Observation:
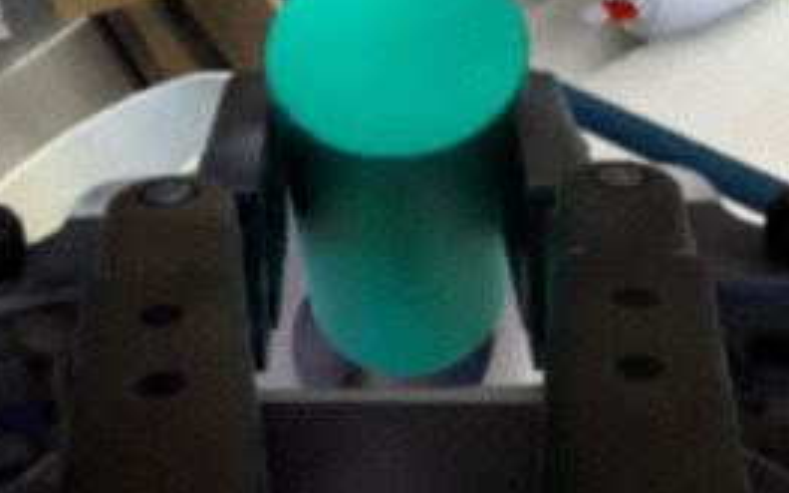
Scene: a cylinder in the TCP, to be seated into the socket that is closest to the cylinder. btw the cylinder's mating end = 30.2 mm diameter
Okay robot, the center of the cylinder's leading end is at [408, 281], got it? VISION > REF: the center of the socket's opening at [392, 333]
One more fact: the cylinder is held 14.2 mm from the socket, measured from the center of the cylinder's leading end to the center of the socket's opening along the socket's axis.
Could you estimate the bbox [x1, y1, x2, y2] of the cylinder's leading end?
[309, 193, 508, 377]
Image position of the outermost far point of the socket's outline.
[361, 245]
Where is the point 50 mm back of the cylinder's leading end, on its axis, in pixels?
[394, 95]
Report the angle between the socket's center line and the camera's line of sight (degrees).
24 deg
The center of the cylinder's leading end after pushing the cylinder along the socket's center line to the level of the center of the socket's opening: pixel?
[421, 318]
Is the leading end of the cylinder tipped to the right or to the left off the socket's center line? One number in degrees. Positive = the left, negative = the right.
6
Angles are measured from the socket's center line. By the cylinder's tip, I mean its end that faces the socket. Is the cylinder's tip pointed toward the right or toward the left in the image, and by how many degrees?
Toward the left, 6°
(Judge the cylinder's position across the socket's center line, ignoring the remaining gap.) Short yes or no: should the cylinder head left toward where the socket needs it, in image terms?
Yes
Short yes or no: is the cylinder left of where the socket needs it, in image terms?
No
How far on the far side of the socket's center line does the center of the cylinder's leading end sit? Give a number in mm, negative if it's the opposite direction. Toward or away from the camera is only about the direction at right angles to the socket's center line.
0.6
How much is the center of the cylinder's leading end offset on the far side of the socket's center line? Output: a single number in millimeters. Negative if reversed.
0.6
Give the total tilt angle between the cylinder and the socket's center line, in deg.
6 deg
